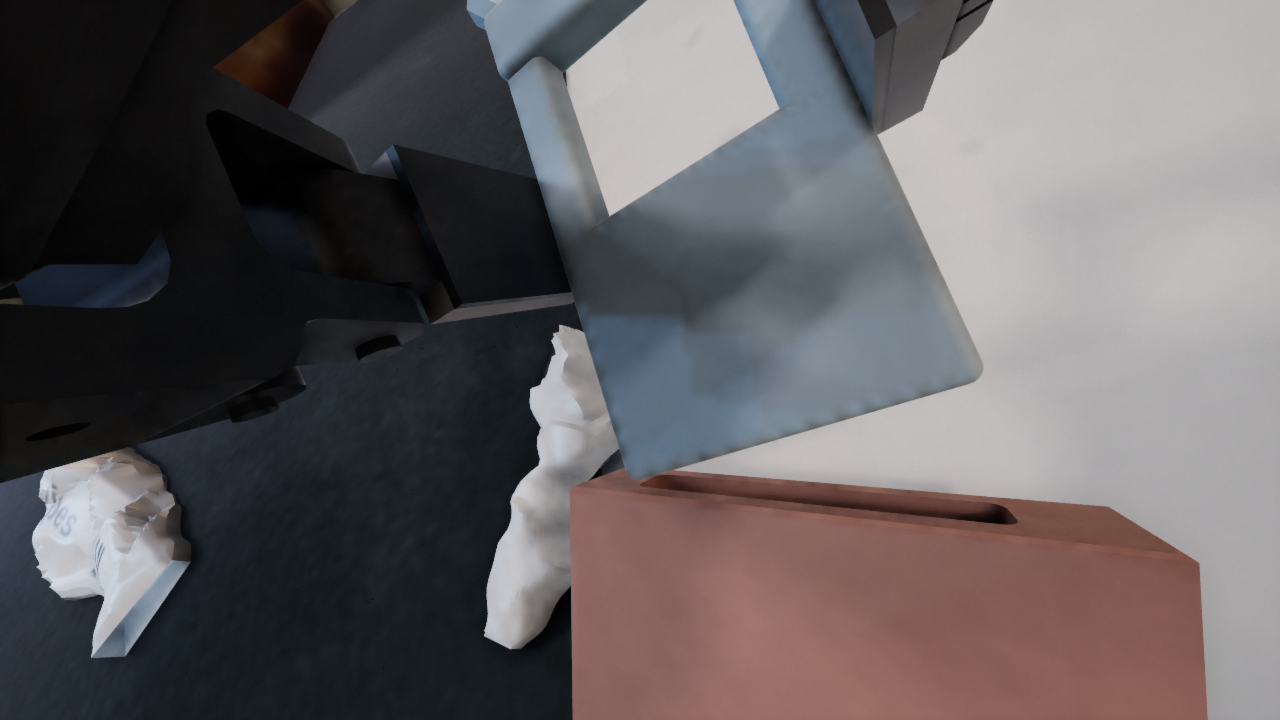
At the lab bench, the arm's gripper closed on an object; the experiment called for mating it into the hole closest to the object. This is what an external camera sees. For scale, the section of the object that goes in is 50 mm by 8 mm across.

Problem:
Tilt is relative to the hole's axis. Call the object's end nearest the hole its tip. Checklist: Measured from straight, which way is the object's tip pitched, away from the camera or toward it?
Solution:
The tip is pitched 4° toward the camera.
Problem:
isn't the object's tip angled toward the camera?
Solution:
yes
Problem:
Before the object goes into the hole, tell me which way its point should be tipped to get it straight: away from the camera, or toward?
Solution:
Away
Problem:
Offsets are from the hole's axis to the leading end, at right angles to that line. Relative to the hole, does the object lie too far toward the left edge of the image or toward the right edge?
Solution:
It lies too far toward the left edge.
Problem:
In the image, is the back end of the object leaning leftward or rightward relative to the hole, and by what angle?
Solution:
Leftward, 19°
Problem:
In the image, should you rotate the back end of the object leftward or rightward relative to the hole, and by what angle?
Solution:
Rightward, 19°
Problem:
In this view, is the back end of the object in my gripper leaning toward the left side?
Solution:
Yes
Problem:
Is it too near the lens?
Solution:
Yes
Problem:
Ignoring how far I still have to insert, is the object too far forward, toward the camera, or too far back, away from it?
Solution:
It's too far forward.
